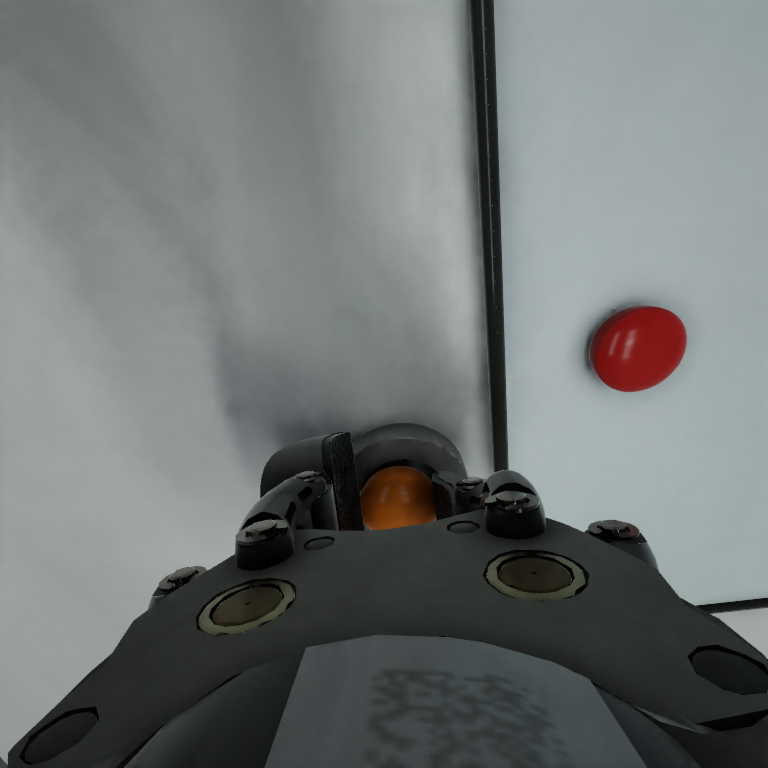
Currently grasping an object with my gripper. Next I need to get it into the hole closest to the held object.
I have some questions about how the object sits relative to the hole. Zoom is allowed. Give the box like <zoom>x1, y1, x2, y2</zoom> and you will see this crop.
<zoom>300, 400, 490, 590</zoom>
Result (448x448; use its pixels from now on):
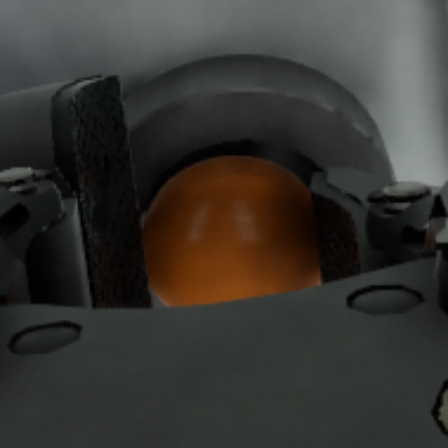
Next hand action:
Shift the object 1.7 mm to the right and 1.6 mm further from the camera. Then push it straight in.
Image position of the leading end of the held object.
[233, 228]
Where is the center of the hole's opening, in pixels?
[243, 224]
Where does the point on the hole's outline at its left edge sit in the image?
[142, 232]
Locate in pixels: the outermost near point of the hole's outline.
[236, 140]
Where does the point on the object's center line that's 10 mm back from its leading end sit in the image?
[236, 270]
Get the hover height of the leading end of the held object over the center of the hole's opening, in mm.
2.5
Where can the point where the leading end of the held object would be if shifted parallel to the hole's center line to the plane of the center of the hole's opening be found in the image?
[232, 218]
